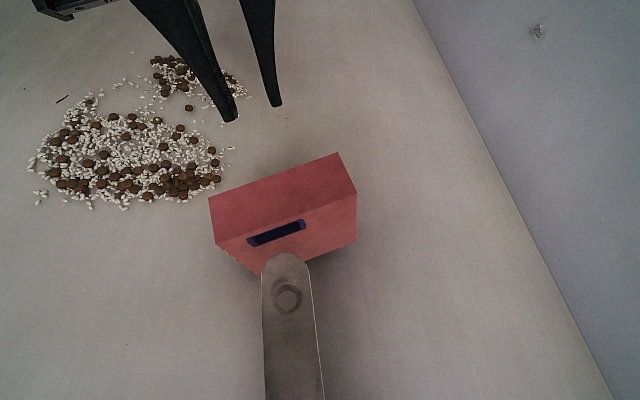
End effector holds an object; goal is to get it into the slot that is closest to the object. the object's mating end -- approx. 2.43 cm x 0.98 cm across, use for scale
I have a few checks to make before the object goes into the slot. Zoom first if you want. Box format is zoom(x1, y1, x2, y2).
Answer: zoom(120, 160, 360, 400)
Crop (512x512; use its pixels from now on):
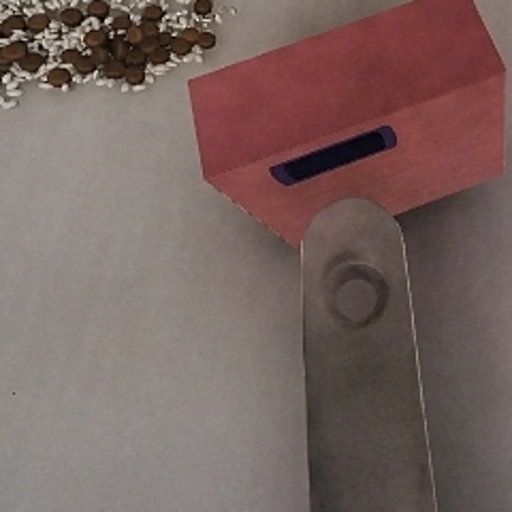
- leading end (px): (349,201)
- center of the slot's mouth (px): (335,156)
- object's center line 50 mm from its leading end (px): (367,431)
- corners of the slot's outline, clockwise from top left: (279,166), (379,129), (387,147), (294,181)
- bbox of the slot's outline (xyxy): [279, 129, 387, 181]
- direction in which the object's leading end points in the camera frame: [-0.14, -0.84, 0.52]
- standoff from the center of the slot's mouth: 12.9 mm
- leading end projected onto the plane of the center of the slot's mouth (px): (336,156)
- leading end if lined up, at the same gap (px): (348,201)
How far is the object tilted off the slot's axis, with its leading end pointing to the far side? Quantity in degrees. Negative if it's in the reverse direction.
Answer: 1
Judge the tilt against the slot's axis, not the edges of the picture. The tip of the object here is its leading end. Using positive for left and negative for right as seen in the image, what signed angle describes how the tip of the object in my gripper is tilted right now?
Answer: -11°
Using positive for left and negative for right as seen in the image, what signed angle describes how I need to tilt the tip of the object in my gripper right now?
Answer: 11°
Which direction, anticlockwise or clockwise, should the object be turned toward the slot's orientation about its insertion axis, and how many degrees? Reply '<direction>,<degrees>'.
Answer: anticlockwise,11
